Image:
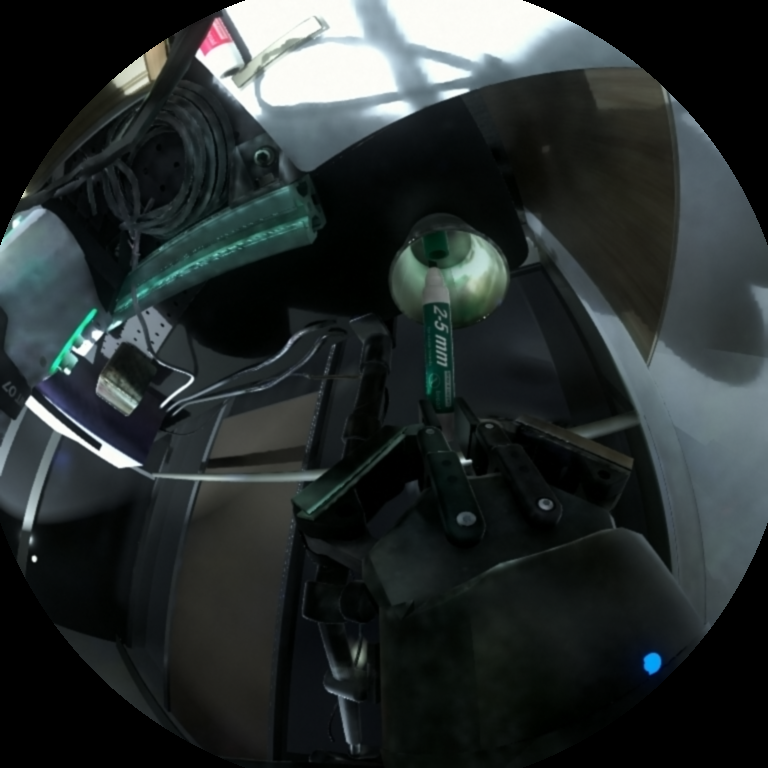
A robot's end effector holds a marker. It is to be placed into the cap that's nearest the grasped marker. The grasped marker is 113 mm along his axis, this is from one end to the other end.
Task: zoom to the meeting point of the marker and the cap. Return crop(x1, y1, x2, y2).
crop(380, 220, 480, 320)
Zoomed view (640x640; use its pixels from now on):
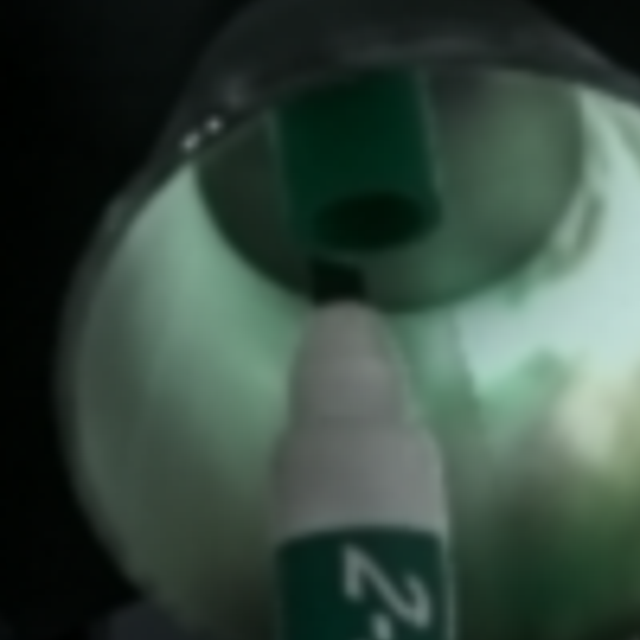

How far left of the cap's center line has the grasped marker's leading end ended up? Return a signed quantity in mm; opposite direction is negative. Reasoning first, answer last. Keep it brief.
Leading end at (330, 257), cap at (367, 222)
Gap along the axis ≈ 5.6 mm
Pushed straight in, it lands at (322, 210)
Its miss has a component of 42.4 px left
Scale that way ≈ 9.78 px/mm
Offset = 42.4 / 9.78 = 4.3 mm
Answer: 4.3

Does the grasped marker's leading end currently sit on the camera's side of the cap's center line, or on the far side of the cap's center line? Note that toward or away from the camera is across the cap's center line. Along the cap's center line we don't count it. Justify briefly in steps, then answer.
Leading end at (330, 257), cap at (367, 222)
Gap along the axis ≈ 5.6 mm
Pushed straight in, it lands at (322, 210)
Its miss has a component of 18.7 px towards the camera
Scale that way ≈ 4.73 px/mm
Offset = 18.7 / 4.73 = 4.0 mm
Answer: Camera's side

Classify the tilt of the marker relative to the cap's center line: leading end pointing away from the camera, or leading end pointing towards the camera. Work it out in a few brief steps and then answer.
Leading end at (330, 257)
30 mm back along its center line: (353, 541)
If it were straight, that would be at (374, 531)
The difference has a component of 9.3 px away from the camera
At about 3.49 px/mm, that's 9.3 / 3.49 = 2.7 mm
Its tail end leans asin(2.7 / 30) = 5° that way, so its leading end points towards the camera
Answer: Towards

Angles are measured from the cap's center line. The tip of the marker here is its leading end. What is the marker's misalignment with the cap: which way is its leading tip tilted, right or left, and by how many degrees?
Right, 4 degrees

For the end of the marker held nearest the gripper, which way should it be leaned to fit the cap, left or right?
right
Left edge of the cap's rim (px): (307, 231)
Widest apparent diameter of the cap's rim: 119 px
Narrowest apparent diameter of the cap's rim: 57 px
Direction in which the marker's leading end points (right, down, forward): [-0.04, -1.00, -0.03]
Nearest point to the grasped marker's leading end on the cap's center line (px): (375, 268)
